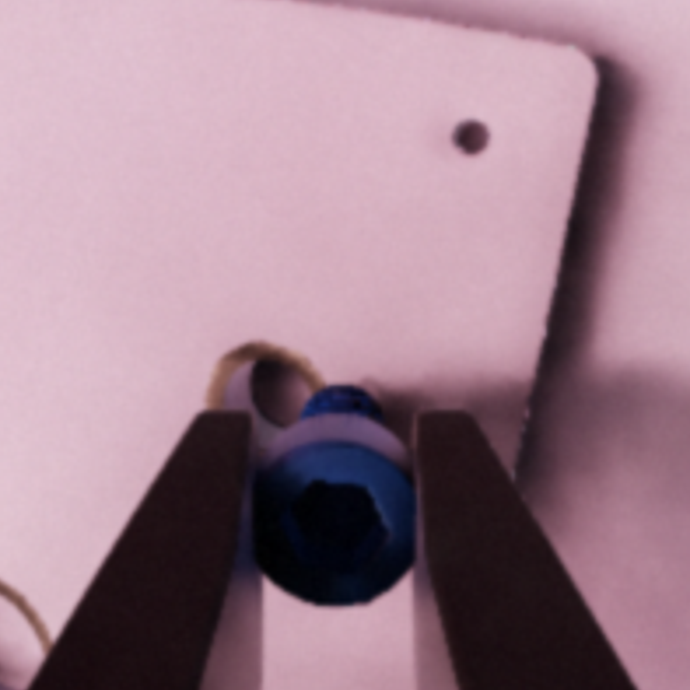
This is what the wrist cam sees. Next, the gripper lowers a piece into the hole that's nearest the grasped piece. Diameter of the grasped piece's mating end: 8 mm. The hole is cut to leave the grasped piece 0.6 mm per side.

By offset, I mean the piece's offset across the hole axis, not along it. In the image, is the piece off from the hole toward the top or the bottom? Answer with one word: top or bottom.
bottom
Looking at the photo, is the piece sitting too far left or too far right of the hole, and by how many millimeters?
Too far right, 8 mm
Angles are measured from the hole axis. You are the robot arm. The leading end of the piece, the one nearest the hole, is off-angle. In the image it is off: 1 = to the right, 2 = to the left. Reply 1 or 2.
2
